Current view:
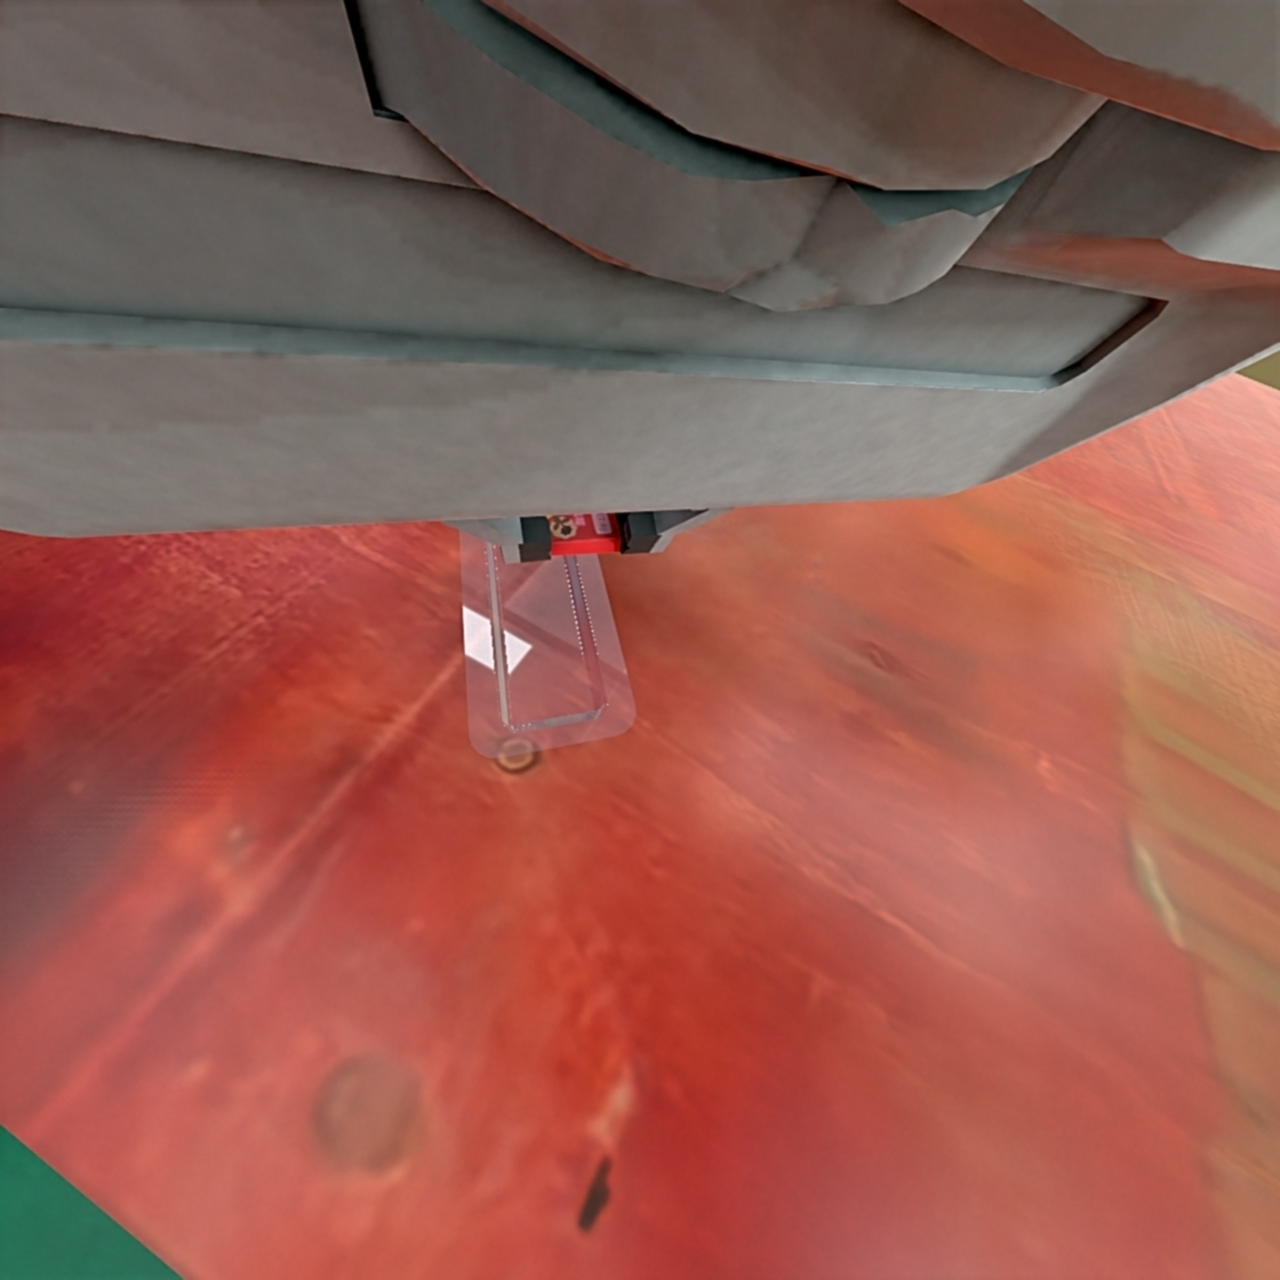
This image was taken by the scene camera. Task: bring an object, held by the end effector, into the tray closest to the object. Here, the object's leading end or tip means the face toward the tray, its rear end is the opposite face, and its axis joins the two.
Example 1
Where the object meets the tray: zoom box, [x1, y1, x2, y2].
[290, 370, 880, 960]
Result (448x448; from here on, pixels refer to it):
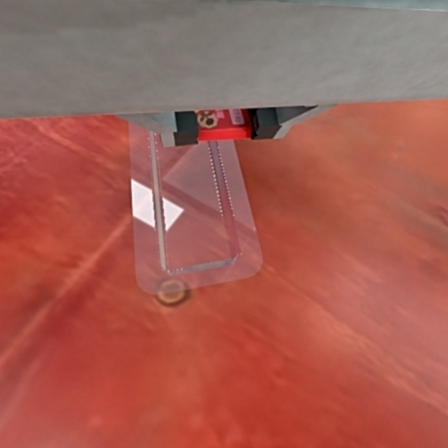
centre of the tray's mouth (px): [183, 137]
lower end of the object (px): [221, 124]
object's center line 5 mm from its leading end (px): [222, 117]
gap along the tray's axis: 5.4 mm
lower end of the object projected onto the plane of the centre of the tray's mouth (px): [221, 133]
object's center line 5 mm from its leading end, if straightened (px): [222, 116]
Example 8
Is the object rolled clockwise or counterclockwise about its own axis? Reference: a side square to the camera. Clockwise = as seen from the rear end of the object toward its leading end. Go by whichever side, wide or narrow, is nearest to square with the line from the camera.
counterclockwise
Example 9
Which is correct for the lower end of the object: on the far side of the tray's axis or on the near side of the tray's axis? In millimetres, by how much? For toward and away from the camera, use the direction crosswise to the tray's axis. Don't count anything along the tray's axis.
3.7 mm to the far side
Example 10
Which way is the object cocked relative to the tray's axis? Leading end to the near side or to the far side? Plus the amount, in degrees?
7° to the far side
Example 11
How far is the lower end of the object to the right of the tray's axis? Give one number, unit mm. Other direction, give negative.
17.3
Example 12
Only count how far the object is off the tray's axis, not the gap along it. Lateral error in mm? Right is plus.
17.3 mm
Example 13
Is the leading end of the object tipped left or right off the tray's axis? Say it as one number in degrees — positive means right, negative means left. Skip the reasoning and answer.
-1
